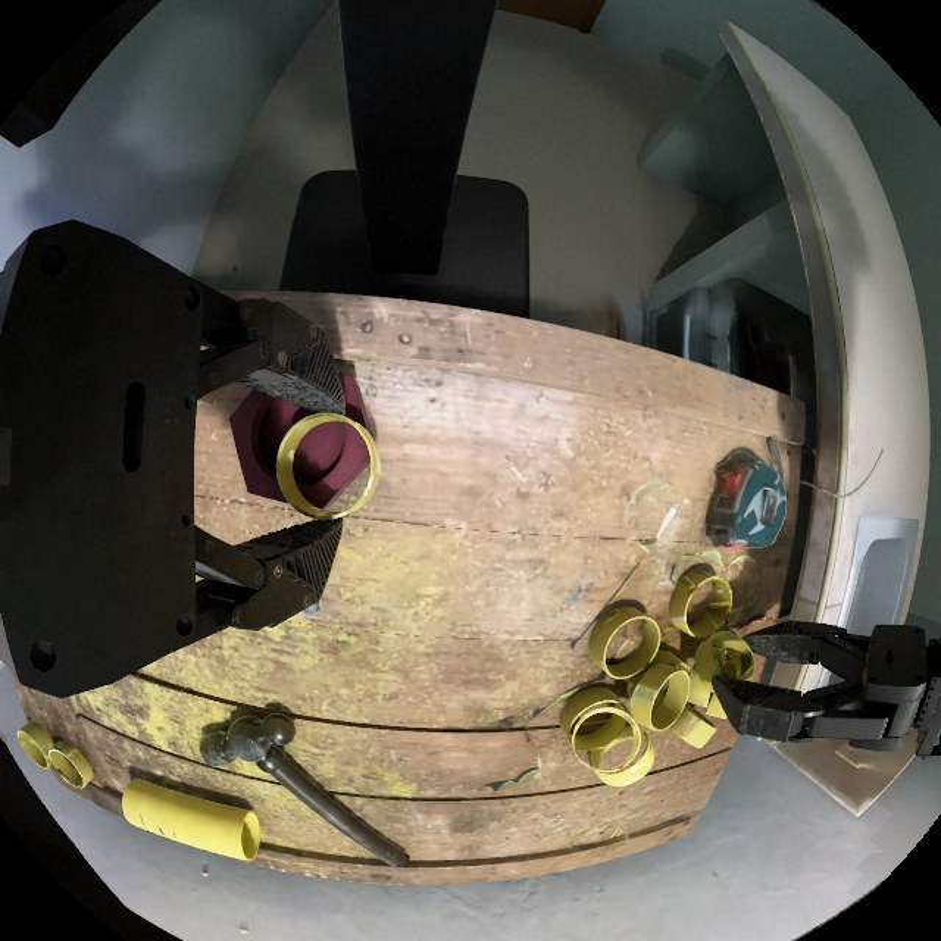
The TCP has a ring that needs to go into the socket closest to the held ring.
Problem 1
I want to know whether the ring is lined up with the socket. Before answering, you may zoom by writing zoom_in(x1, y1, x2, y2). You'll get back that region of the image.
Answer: zoom_in(190, 260, 510, 580)
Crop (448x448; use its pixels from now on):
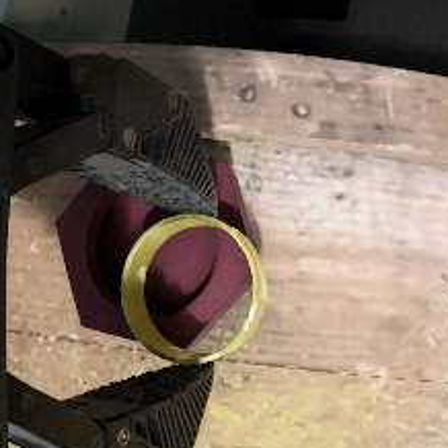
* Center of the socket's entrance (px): (150, 244)
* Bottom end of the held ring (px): (201, 289)
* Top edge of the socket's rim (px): (152, 172)
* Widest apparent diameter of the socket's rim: 147 px
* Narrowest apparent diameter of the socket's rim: 133 px
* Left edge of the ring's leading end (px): (138, 289)
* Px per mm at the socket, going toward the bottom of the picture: 2.6
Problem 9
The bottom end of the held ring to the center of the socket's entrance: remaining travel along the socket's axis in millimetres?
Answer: Hard to tell at this size: roughly 0 to 17 mm. A closer look would help.
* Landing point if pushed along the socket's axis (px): (203, 289)
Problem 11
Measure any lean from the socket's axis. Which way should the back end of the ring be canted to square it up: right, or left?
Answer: It should be canted right.
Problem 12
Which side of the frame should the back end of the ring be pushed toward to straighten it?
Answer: Right
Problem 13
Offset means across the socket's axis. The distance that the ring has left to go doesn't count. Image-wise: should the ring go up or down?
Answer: Up
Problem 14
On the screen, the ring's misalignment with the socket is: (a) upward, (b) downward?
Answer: (b) downward
